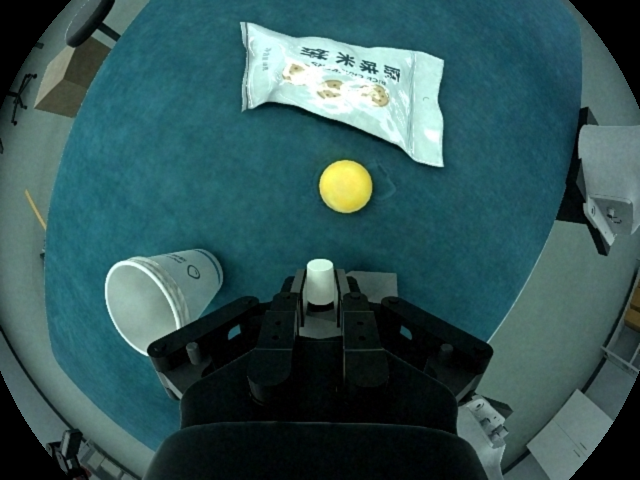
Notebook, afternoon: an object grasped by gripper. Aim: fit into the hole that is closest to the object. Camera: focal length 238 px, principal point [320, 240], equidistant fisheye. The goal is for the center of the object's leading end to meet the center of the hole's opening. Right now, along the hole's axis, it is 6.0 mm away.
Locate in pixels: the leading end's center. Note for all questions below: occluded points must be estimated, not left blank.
[320, 296]
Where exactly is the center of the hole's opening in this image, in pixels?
[322, 304]
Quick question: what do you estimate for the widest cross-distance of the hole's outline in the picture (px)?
34 px
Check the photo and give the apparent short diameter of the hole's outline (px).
14 px
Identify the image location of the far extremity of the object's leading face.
[319, 288]
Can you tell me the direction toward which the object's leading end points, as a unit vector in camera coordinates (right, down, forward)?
[0.01, 0.92, 0.38]
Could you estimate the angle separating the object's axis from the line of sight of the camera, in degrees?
54°
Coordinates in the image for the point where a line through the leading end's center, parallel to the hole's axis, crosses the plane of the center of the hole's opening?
[321, 304]
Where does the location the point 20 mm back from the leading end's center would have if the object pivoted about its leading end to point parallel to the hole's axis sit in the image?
[316, 268]
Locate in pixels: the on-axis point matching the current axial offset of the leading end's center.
[321, 296]
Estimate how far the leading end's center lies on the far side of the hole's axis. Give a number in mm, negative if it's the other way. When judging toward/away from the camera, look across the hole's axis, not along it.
-0.1
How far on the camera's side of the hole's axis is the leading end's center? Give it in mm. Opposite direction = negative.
0.1
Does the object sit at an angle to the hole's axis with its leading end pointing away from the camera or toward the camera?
away
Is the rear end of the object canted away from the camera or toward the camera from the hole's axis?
toward
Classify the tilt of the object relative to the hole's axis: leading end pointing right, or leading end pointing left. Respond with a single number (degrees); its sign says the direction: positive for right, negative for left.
-6
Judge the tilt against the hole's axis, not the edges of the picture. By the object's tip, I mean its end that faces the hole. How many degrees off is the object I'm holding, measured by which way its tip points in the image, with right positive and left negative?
-6°
